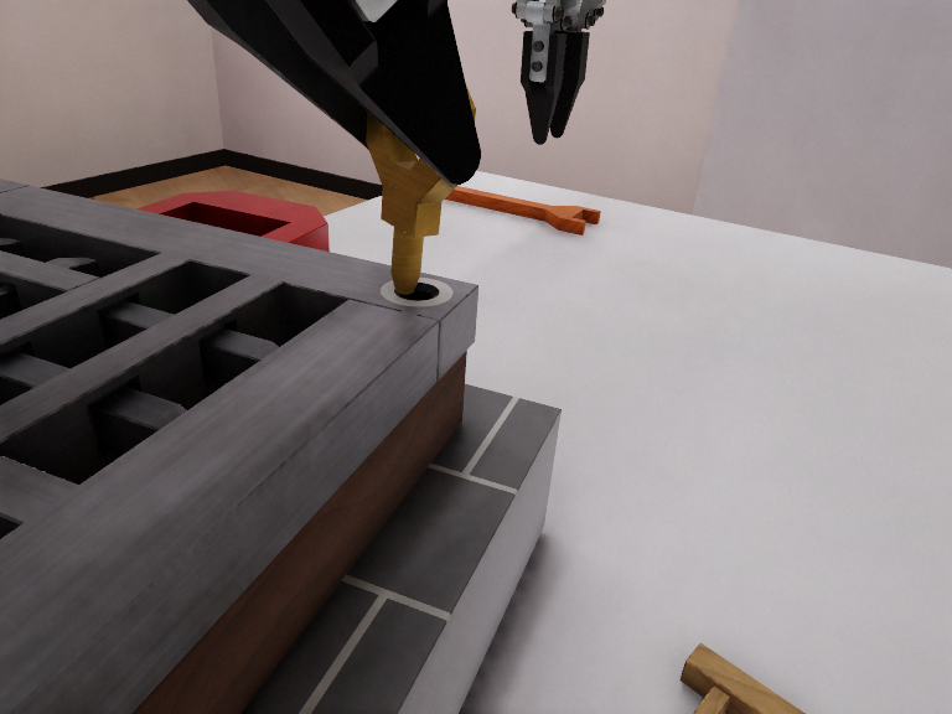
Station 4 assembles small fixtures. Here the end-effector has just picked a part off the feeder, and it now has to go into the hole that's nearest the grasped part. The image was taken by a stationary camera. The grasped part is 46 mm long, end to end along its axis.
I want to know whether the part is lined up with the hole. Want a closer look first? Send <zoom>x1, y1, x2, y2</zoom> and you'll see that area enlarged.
<zoom>320, 130, 520, 330</zoom>
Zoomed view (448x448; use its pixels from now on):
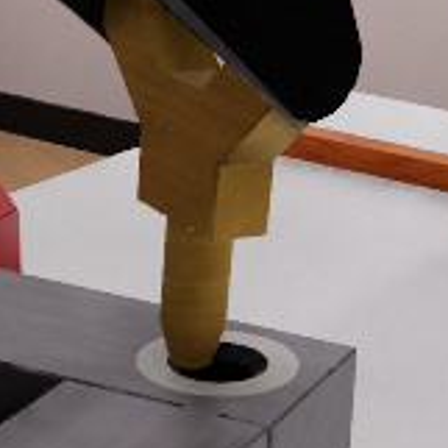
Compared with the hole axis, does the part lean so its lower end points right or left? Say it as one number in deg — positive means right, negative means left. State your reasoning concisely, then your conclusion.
Lower end at [189, 362]
20 mm back along its center line: [206, 144]
If it were straight, that would be at [193, 145]
The difference has a component of 13.2 px right
At about 11.84 px/mm, that's 13.2 / 11.84 = 1.1 mm
Its tail end leans asin(1.1 / 20) = 3° that way, so its lower end points left
=> -3
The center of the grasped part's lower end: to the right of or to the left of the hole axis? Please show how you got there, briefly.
Lower end at [189, 362], hole at [217, 361]
Gap along the axis ≈ 0.8 mm
Pushed straight in, it lands at [189, 370]
Its miss has a component of 28.0 px left
Scale that way ≈ 10.95 px/mm
Offset = 28.0 / 10.95 = 2.6 mm
=> left
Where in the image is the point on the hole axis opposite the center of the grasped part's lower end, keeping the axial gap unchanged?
[217, 354]
